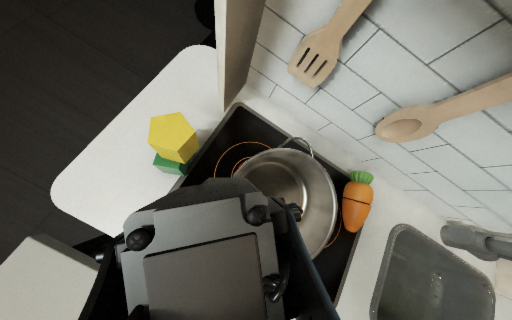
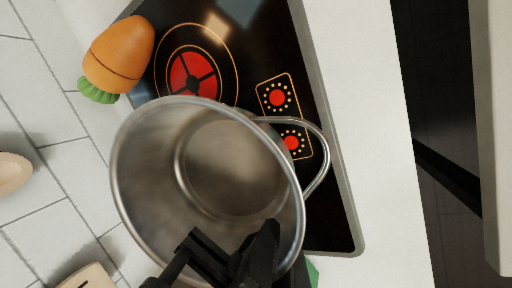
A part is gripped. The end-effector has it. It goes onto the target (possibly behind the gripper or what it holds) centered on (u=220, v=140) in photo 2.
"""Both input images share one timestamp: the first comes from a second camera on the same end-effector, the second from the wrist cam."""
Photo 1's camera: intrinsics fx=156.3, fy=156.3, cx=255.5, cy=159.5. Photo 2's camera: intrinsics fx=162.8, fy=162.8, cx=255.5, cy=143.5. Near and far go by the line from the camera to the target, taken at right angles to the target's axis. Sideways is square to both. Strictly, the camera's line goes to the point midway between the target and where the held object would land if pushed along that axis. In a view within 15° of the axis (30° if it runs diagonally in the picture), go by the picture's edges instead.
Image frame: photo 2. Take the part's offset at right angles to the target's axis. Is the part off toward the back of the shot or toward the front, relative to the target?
Toward the front
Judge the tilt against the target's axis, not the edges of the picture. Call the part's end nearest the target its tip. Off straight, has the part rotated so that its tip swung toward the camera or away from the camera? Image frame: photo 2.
Away from the camera
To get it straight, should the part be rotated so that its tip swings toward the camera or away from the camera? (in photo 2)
Toward the camera
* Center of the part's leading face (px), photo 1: (269, 198)
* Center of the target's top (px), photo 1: (283, 199)
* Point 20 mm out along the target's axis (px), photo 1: (288, 200)
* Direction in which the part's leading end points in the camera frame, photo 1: [-0.20, 0.04, 0.98]
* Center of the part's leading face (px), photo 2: (229, 171)
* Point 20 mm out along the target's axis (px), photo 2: (207, 148)
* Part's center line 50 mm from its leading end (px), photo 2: (194, 205)
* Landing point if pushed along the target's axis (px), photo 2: (239, 161)
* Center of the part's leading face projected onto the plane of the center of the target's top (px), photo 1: (265, 197)
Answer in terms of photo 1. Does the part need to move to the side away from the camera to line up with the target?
Yes
